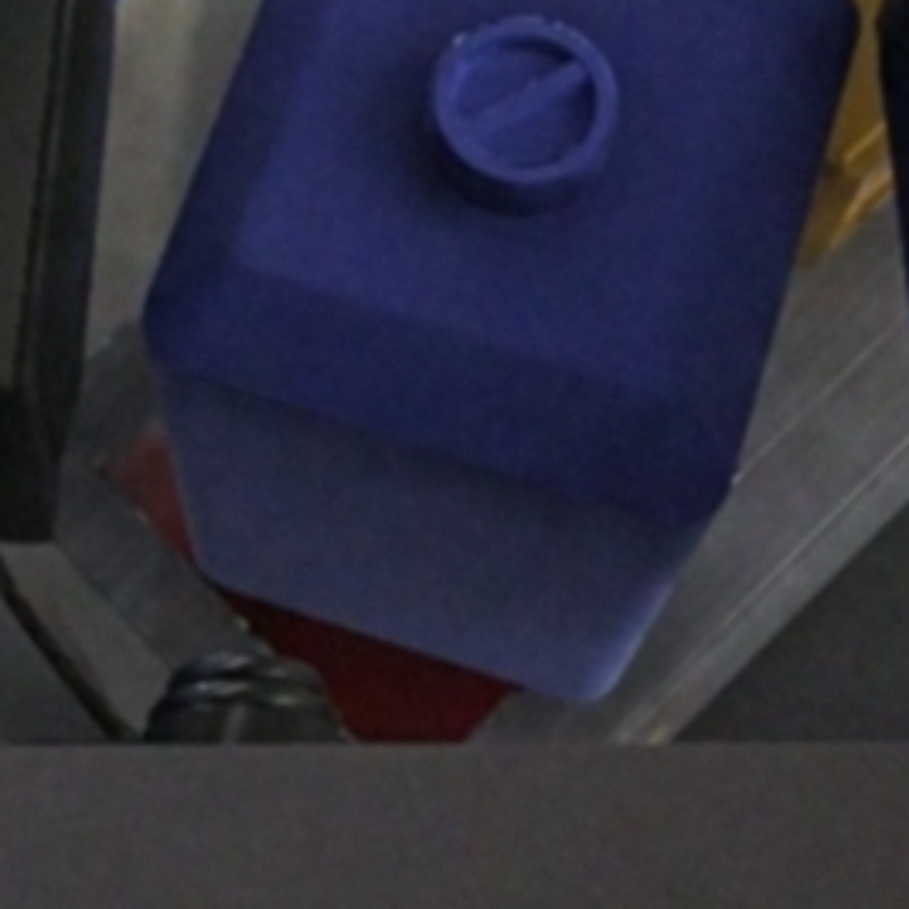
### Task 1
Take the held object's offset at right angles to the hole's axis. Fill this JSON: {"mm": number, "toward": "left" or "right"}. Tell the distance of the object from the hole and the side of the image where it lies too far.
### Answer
{"mm": 3.7, "toward": "right"}

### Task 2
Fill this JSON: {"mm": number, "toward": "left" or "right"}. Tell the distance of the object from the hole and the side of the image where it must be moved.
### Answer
{"mm": 3.7, "toward": "left"}

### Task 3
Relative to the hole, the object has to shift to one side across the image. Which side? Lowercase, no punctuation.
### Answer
left

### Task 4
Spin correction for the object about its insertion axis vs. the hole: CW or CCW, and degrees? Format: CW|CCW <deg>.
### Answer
CW 28

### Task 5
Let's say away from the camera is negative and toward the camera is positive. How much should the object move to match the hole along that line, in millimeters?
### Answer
+2.0 mm
